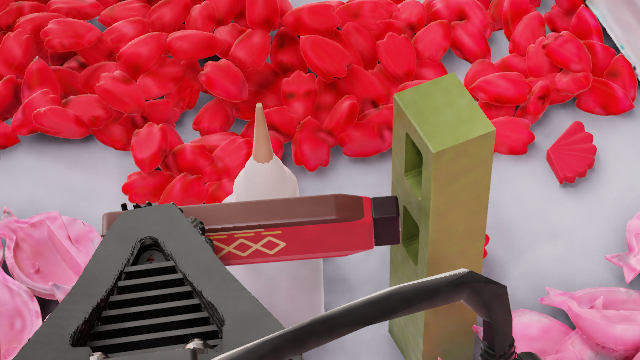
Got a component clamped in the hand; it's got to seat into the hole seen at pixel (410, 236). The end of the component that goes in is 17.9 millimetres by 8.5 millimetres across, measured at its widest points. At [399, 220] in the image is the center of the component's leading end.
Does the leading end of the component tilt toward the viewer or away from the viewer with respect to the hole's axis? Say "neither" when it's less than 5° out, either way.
Toward
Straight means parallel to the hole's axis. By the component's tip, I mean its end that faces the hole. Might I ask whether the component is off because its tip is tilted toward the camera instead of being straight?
Yes
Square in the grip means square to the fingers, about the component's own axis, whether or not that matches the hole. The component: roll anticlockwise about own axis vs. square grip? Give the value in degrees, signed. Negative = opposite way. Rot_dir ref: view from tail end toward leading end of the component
-9
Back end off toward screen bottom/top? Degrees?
Toward screen top, 17°
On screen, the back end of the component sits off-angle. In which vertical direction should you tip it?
Down
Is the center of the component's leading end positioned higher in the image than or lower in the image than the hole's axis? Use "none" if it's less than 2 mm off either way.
Higher
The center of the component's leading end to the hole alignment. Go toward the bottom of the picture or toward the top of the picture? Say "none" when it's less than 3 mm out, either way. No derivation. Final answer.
Down
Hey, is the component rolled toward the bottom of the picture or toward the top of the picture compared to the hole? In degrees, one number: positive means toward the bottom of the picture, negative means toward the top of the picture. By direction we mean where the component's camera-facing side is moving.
2
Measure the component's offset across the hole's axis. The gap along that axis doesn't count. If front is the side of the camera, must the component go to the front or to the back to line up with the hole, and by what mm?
To the back, 12.0 mm.
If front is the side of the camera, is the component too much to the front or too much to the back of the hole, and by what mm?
Too much to the front, 12.0 mm.
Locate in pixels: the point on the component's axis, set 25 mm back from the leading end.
[303, 227]
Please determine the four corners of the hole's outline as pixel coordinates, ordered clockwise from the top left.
[403, 202], [419, 227], [417, 269], [402, 245]
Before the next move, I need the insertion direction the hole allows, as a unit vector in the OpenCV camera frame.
[0.90, -0.34, 0.26]
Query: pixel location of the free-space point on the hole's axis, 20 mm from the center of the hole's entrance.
[343, 263]
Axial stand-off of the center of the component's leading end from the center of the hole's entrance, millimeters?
4.9 mm
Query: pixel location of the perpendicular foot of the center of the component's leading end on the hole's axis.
[394, 243]
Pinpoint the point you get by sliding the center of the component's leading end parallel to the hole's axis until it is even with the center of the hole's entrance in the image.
[416, 213]
